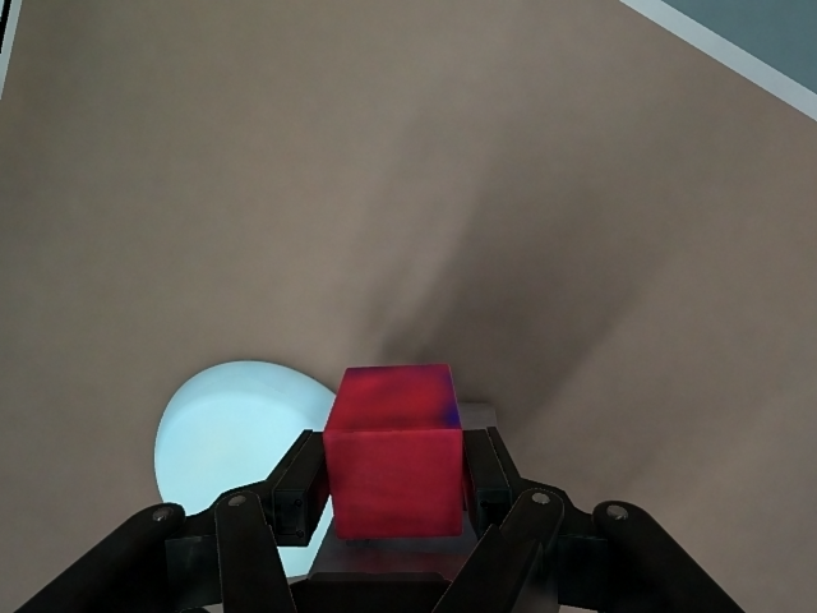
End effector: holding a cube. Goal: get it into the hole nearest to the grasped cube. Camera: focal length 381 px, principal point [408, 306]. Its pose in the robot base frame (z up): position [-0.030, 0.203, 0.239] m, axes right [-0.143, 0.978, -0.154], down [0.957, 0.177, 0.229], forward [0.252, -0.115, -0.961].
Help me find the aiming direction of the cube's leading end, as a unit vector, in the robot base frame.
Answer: [0.98, 0.18, -0.08]
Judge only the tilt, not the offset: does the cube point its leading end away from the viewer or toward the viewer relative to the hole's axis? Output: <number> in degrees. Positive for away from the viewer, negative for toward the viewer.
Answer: 5.0
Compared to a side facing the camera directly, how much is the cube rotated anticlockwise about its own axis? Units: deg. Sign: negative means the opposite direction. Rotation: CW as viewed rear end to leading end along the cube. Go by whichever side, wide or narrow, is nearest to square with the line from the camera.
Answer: -4.5
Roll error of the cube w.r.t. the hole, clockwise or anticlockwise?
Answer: anticlockwise
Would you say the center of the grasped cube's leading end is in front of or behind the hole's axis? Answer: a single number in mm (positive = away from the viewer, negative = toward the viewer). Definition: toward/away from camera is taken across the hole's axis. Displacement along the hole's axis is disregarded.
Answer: 0.8
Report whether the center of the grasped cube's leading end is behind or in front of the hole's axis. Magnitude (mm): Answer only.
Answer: 0.8 mm behind
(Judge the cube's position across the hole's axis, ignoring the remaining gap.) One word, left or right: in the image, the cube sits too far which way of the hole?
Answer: left
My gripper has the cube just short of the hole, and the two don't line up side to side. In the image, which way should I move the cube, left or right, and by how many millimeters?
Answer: Right, 7.8 mm
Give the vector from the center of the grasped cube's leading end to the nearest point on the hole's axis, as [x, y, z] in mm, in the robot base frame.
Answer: [-1.6, 7.6, -0.7]
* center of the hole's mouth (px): [419, 500]
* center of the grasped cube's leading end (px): [401, 490]
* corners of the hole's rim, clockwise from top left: [375, 460], [476, 464], [481, 556], [344, 546]
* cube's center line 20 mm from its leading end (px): [398, 452]
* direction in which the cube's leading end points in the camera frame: [0.05, 0.95, 0.31]
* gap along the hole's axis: 5.2 mm
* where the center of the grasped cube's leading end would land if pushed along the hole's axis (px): [401, 500]
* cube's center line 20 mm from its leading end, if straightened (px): [398, 450]
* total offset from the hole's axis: 7.8 mm
